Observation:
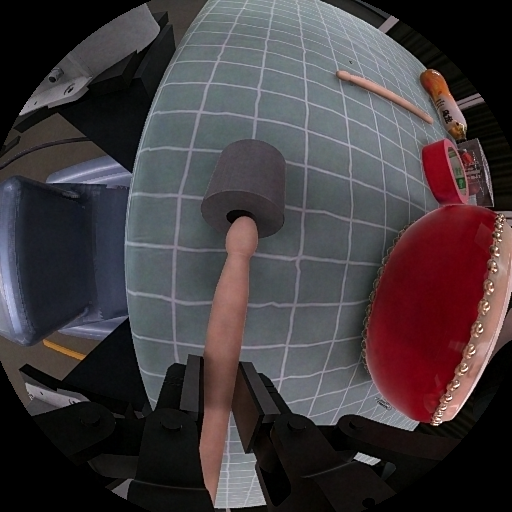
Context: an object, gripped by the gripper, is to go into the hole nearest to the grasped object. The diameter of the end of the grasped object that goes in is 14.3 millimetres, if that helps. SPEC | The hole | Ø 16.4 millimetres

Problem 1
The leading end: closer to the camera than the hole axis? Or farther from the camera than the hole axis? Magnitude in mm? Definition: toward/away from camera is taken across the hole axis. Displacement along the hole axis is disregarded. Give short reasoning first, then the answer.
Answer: Leading end at (246, 218), hole at (241, 218)
Gap along the axis ≈ 5.4 mm
Pushed straight in, it lands at (248, 209)
Its miss has a component of 10.9 px closer to the camera
Scale that way ≈ 1.13 px/mm
Offset = 10.9 / 1.13 = 9.6 mm
Answer: 9.6 mm closer
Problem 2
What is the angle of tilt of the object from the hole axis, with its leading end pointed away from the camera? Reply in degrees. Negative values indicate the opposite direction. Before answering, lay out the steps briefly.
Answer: If it were straight, the object would be seen about 56° from end-on
It's seen about 64° from end-on
Its tail end leans 64 - 56 = 8° farther from the camera, so its leading end points closer to the camera
Answer: -8
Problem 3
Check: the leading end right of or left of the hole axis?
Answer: Right
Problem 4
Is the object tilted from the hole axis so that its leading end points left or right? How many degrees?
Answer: 1° right
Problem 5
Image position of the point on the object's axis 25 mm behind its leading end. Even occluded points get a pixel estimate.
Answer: (236, 270)
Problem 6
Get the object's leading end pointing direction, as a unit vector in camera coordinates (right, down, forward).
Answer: [0.16, -0.95, 0.26]
